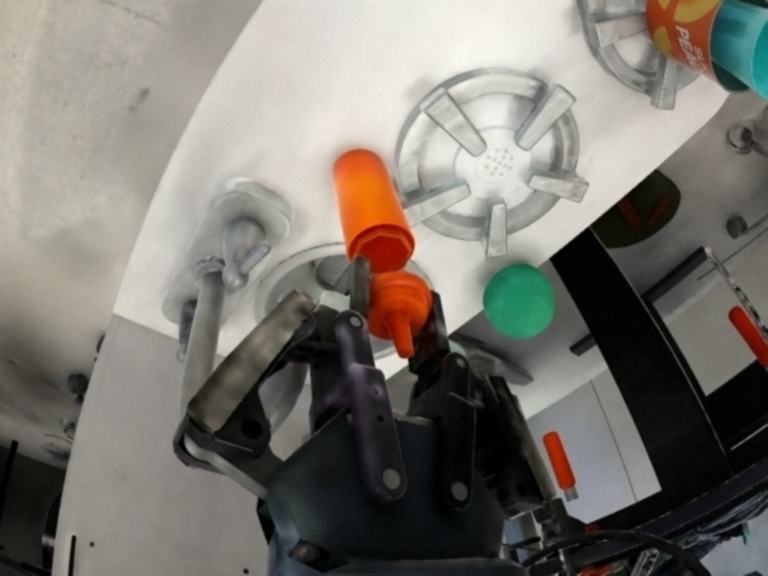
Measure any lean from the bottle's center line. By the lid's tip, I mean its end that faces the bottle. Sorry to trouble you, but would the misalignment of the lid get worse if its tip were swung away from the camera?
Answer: Yes
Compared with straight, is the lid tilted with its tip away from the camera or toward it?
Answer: It's tilted with its tip away from the camera.
